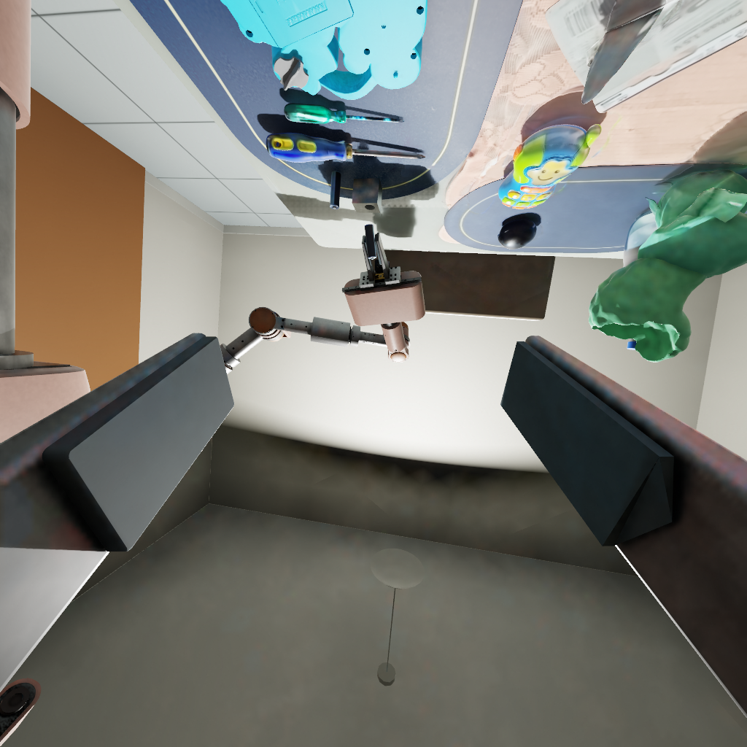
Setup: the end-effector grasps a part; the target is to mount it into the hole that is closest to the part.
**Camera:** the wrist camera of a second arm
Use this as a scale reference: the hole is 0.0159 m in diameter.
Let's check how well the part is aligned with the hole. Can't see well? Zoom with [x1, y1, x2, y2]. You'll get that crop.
[310, 180, 410, 280]
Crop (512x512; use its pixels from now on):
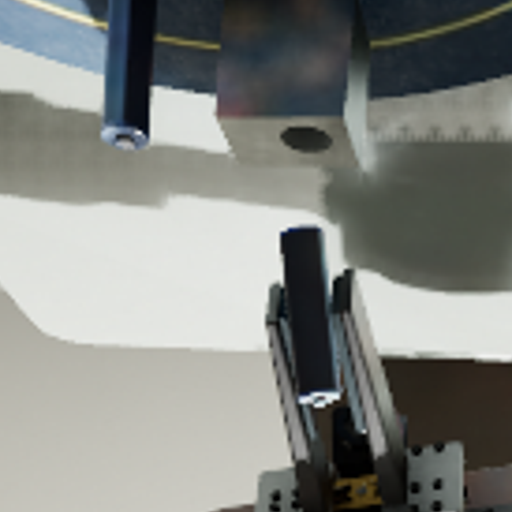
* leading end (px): [301, 231]
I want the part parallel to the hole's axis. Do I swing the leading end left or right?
right
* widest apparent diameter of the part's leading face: 46 px
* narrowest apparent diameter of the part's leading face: 14 px
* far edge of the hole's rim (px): [305, 152]
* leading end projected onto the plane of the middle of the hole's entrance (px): [309, 142]
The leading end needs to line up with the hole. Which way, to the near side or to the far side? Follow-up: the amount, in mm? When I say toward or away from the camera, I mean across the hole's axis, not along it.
Hard to tell from this view: probably between 6 mm to the near side and 4 mm to the far side. I'd look again from closer, or from another side.
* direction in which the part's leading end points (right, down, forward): [-0.11, -0.98, -0.19]
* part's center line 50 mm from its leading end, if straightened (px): [287, 397]
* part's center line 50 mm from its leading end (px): [319, 402]
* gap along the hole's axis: 26 mm
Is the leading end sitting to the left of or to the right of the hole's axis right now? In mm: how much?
right, 1 mm
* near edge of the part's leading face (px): [302, 223]
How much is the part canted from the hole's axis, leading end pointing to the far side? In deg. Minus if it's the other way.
-6
